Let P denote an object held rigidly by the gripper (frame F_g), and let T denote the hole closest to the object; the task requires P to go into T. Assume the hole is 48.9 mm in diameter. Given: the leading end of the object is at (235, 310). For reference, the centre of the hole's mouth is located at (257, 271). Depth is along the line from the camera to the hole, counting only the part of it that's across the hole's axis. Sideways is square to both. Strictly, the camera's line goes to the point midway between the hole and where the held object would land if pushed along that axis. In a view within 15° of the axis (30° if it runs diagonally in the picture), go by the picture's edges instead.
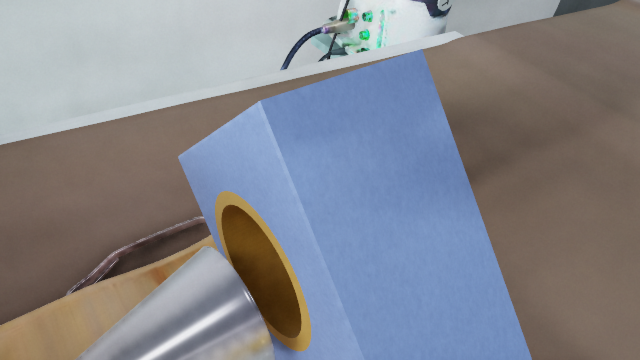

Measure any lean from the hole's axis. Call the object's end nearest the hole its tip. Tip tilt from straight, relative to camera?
2° away from the camera.
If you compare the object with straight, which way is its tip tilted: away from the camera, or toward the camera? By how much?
Away from the camera, 2 degrees
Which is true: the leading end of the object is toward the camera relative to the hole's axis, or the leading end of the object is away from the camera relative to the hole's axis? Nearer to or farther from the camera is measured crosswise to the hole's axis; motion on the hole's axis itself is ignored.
Away
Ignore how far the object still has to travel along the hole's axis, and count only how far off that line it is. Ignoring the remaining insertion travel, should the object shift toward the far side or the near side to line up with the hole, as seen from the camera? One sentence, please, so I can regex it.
It should shift toward the near side.
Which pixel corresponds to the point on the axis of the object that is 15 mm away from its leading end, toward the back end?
(194, 335)
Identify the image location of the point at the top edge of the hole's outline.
(223, 208)
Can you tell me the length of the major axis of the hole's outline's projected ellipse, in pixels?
148
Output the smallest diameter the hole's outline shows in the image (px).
46
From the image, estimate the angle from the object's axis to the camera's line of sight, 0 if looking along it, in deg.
75
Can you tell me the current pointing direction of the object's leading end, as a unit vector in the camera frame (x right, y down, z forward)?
[0.77, -0.36, 0.53]
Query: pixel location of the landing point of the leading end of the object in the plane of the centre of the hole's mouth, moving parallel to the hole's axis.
(262, 294)
